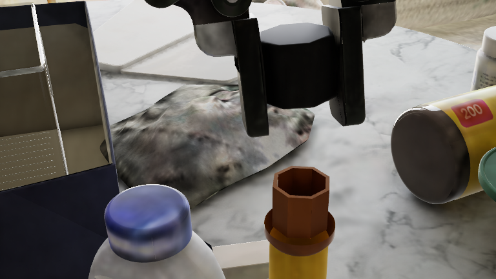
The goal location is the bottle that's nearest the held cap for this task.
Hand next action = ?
Swing the held cap's top 5.4° right and 4.2° toward the camera, pivoting on its bottom. Shift the held cap 0.0021 m right and 0.0020 m away from the camera. Then guide it straight on.
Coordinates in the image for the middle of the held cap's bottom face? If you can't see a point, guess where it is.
(298, 95)
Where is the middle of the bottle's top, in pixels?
(301, 181)
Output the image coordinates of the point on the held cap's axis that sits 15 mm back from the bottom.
(295, 52)
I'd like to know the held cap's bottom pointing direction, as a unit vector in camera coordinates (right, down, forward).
[0.10, 0.89, 0.44]
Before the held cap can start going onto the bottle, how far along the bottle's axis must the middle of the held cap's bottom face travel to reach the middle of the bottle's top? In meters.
0.0362 m
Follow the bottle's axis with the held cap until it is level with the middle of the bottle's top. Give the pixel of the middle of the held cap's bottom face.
(295, 184)
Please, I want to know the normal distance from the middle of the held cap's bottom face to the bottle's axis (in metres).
0.0029
